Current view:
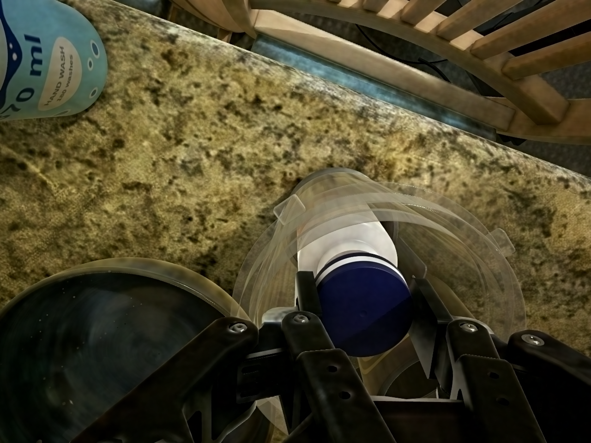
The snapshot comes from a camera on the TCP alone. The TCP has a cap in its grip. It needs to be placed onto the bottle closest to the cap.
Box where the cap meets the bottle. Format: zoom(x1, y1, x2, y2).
zoom(280, 200, 440, 360)
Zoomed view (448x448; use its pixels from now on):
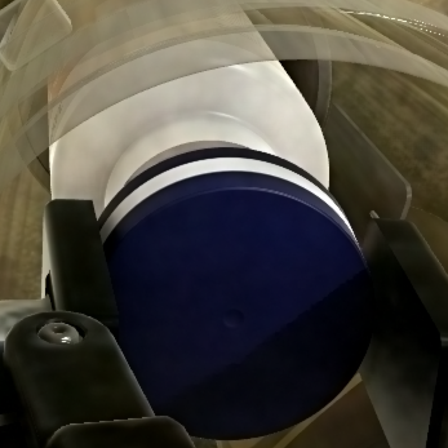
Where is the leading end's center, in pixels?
x=219, y=273
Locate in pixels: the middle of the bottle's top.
x=206, y=231
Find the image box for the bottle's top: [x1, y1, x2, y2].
[108, 139, 303, 319]
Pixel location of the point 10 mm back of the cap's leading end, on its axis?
x=229, y=306
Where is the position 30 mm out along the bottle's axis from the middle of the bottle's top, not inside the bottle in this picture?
x=236, y=324
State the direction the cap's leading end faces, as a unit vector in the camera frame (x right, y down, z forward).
[0.00, -0.29, 0.96]
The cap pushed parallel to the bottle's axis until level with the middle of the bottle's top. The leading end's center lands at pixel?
x=203, y=222
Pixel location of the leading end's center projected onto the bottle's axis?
x=222, y=283
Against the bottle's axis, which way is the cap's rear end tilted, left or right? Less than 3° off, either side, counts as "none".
none
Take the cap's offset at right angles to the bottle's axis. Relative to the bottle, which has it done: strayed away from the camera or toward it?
toward
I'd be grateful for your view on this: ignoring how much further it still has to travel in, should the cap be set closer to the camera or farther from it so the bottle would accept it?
farther
